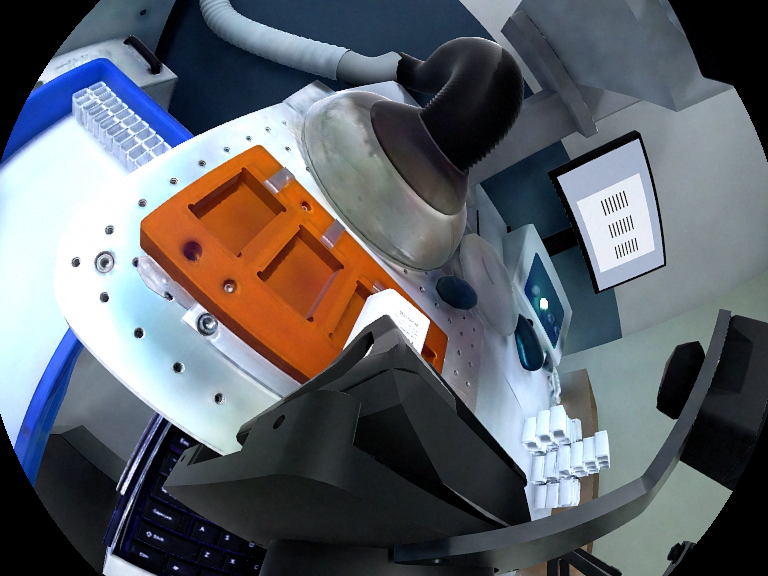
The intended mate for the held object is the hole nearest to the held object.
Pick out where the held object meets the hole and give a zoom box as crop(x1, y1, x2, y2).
crop(250, 230, 470, 450)
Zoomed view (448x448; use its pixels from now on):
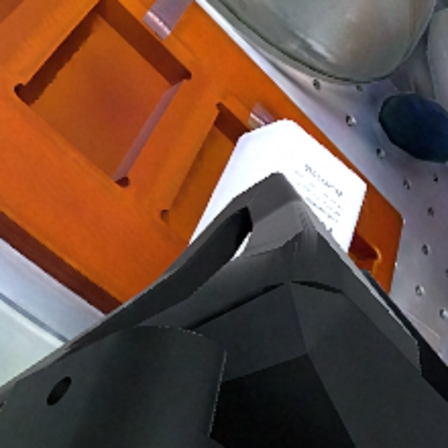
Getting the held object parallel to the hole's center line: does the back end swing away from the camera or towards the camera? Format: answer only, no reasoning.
away
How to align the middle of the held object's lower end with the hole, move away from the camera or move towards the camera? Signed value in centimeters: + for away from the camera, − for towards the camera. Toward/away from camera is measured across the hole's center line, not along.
+1.10
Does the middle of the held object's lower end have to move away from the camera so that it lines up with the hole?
yes
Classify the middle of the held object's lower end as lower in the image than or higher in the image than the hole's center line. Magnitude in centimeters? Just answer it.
lower, 1.28 cm
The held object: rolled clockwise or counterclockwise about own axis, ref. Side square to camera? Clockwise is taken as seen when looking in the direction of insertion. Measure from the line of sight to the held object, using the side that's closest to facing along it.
clockwise
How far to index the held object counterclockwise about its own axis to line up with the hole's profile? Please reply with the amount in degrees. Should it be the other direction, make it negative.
-4
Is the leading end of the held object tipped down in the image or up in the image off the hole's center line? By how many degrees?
up, 5°
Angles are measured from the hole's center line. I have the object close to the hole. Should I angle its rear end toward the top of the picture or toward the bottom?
Top
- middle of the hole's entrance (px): (236, 194)
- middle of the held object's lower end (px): (250, 236)
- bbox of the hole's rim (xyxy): [157, 99, 297, 294]
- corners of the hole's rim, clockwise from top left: (219, 99), (297, 174), (254, 294), (157, 218)
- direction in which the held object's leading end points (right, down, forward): [-0.62, 0.23, 0.75]
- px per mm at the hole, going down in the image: 3.3
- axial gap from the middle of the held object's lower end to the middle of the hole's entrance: 1.13 cm
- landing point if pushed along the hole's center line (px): (223, 243)
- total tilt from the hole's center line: 10°
